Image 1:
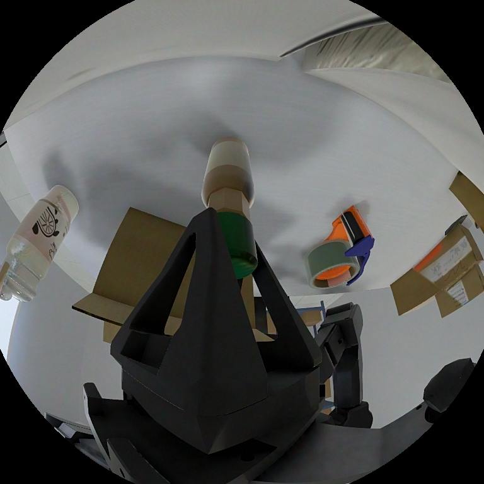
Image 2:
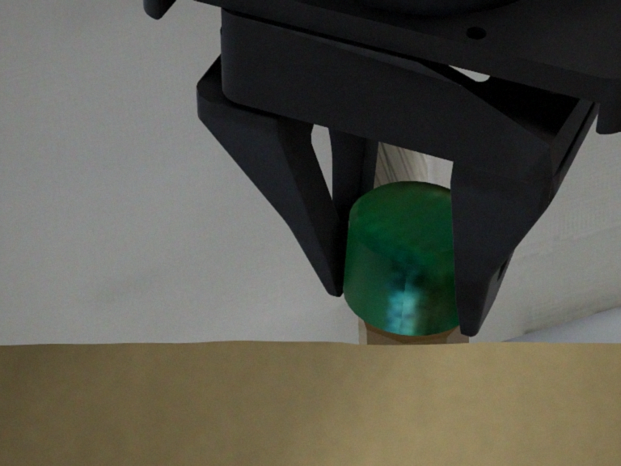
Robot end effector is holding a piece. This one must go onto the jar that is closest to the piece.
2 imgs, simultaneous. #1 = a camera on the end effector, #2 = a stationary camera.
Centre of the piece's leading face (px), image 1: (225,231)
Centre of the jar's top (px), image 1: (226,225)
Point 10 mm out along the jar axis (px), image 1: (226,239)
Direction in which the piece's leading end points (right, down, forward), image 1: [-0.07, -0.82, 0.56]
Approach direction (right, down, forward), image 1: [-0.02, -0.78, 0.63]
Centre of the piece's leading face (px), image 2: (409,292)
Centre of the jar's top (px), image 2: (413,309)
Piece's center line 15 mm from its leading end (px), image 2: (413,242)
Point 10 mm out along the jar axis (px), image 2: (412,275)
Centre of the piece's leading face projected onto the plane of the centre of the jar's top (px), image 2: (409,309)
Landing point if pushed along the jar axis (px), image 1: (225,225)
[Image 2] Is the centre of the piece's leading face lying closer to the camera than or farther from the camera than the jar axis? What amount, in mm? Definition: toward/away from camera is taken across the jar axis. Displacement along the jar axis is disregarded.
0.1 mm closer
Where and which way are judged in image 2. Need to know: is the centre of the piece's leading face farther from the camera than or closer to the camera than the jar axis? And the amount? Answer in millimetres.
0.1 mm closer
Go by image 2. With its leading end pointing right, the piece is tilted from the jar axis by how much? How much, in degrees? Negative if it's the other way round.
-4.7
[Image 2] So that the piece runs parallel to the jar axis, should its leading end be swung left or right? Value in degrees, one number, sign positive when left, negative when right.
-4.7
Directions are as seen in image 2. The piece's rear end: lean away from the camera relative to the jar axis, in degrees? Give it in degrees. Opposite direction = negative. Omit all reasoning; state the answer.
-2.4
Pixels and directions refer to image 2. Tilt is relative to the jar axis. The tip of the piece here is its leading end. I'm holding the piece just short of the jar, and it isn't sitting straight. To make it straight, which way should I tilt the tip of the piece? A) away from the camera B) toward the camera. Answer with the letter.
B
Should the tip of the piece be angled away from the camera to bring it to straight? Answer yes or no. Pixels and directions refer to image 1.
yes
